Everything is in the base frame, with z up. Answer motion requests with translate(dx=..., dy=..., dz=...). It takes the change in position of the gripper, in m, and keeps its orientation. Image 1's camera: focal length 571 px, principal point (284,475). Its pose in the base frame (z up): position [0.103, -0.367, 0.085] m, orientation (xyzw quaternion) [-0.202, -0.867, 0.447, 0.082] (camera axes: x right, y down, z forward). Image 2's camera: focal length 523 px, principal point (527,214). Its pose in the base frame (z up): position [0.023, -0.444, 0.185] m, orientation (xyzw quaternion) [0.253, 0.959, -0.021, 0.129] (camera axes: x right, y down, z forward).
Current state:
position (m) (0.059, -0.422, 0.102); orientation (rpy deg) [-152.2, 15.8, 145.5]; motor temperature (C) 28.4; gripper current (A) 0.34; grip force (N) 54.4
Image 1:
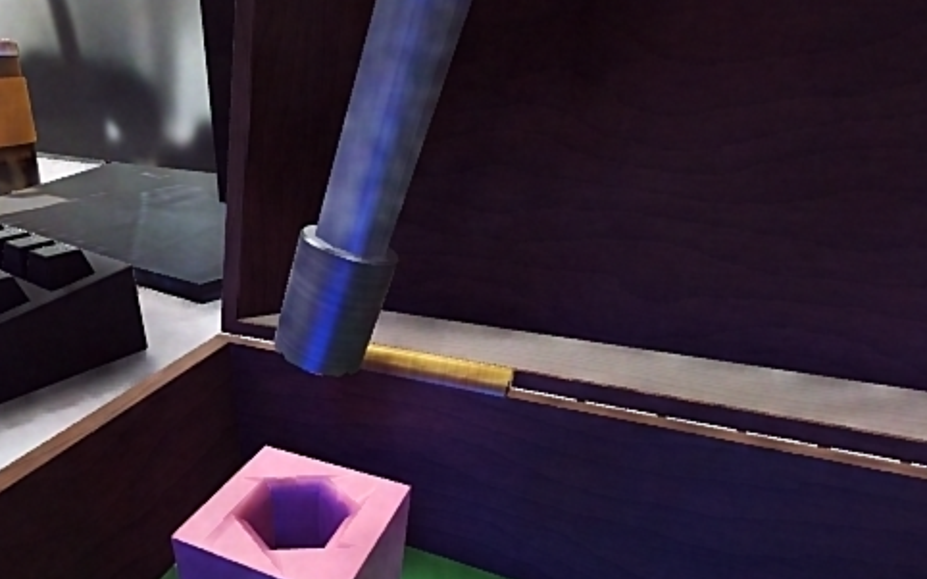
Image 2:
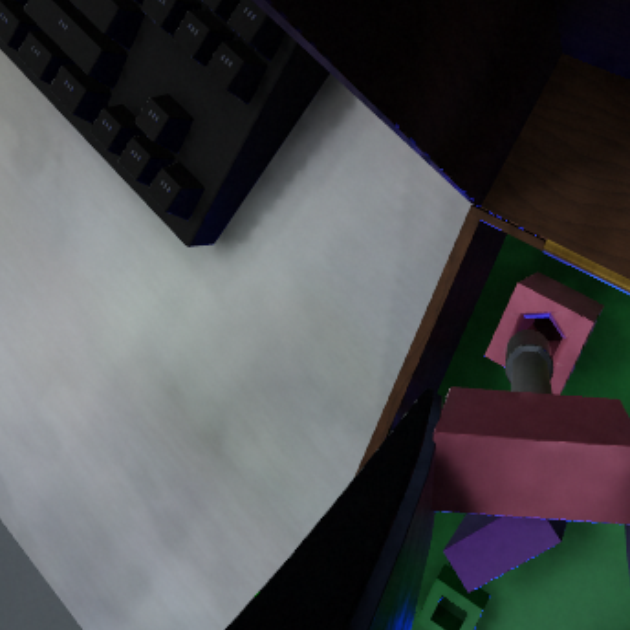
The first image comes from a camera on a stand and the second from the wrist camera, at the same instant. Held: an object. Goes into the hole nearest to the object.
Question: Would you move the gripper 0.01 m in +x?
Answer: translate(dx=0.010, dy=0.000, dz=0.000)
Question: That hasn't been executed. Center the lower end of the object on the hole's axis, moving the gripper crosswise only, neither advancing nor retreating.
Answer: translate(dx=0.004, dy=0.001, dz=0.000)
